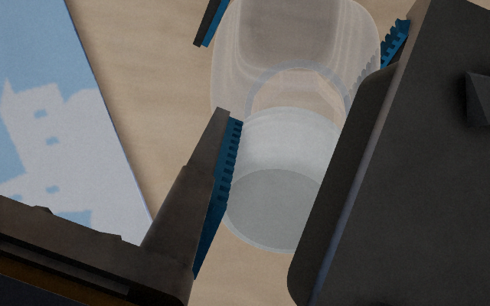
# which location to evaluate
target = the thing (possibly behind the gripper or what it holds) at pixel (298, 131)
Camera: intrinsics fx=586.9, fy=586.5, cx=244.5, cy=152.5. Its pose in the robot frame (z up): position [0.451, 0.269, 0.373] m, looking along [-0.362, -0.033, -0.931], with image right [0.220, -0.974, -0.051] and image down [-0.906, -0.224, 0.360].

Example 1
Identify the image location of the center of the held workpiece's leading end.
(290, 153)

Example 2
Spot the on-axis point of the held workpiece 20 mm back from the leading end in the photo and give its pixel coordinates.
(281, 206)

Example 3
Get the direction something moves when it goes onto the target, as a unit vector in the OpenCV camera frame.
[0.05, -0.36, 0.93]

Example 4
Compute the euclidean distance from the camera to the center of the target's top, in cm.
16.3 cm

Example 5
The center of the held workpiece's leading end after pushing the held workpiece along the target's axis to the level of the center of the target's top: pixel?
(289, 139)

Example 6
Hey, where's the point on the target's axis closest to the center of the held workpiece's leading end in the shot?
(299, 144)

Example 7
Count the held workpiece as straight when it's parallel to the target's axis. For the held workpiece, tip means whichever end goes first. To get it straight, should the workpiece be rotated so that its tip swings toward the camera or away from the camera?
Away from the camera

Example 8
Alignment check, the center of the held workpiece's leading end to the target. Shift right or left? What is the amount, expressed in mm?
Right, 2.6 mm

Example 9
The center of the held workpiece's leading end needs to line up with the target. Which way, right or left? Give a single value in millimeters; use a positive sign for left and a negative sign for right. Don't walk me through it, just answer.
-2.6

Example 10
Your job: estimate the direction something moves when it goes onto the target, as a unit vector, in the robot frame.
[0.00, 0.00, -1.00]

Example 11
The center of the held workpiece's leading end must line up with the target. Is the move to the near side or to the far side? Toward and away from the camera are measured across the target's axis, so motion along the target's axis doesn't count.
Near side

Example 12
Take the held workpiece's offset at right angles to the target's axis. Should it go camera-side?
Yes.

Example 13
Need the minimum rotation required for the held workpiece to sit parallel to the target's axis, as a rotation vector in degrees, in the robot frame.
[3, 19, 0]

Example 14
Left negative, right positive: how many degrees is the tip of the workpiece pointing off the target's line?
9°

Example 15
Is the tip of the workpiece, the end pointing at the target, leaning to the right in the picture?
Yes
